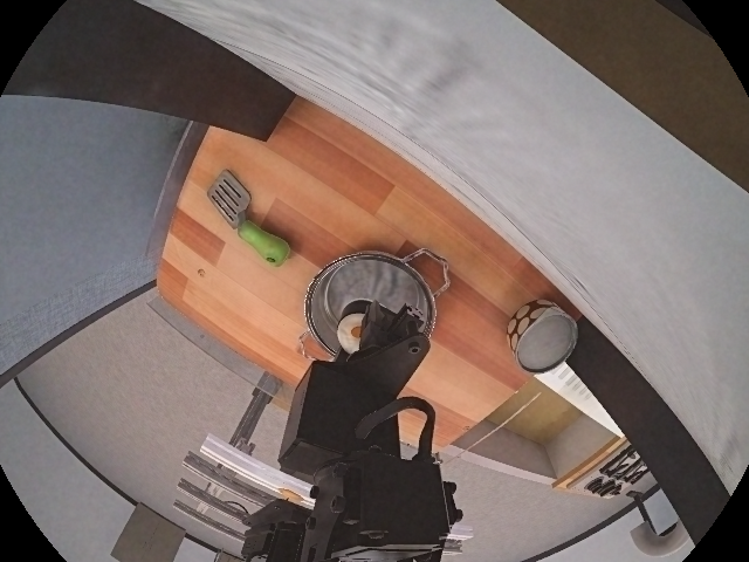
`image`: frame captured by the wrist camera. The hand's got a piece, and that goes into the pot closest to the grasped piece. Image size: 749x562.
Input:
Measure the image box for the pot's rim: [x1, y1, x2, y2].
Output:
[305, 254, 433, 367]

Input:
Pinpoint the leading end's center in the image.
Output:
[367, 319]

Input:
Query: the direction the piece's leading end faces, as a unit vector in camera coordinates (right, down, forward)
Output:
[0.07, -0.39, 0.92]

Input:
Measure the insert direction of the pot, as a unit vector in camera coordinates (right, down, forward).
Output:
[0.06, -0.38, 0.92]

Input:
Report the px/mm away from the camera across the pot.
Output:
1.2

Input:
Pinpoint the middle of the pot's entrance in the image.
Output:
[368, 317]
